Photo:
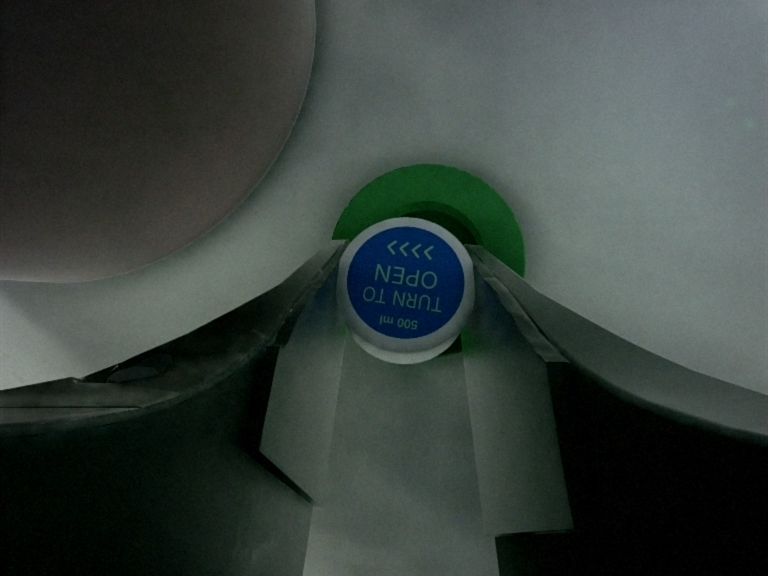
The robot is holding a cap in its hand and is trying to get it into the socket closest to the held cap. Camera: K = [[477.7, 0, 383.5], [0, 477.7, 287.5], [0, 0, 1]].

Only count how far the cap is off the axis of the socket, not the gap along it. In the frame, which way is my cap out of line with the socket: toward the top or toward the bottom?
bottom
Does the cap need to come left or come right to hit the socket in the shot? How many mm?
Right, 5.1 mm
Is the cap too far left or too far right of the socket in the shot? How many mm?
Left, 5.1 mm
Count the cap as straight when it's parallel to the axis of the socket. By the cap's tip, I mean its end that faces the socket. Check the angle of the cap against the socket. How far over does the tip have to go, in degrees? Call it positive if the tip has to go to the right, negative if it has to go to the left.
+4°
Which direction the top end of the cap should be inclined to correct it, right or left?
It should be inclined to the left.
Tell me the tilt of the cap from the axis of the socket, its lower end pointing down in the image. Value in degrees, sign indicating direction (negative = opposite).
11
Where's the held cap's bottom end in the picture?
(404, 300)
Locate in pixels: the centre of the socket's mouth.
(425, 258)
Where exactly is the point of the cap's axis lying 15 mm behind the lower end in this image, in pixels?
(405, 282)
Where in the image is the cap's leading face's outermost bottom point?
(404, 364)
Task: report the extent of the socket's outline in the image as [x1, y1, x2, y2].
[366, 200, 485, 317]
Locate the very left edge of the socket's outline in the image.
(366, 259)
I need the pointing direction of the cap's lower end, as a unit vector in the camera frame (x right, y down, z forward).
[0.03, 0.28, 0.96]
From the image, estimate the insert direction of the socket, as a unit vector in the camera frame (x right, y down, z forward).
[0.09, 0.10, 0.99]
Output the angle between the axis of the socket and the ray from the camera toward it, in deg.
9 deg
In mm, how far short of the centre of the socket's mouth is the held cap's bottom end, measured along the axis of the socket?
Hard to tell from nearly end-on: probably 4 to 18 mm. A look from the side would help.
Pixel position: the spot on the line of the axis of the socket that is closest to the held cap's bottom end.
(425, 249)
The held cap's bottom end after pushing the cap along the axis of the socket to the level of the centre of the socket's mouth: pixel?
(407, 304)
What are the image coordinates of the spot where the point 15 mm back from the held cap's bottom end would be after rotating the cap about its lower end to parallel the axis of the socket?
(400, 295)
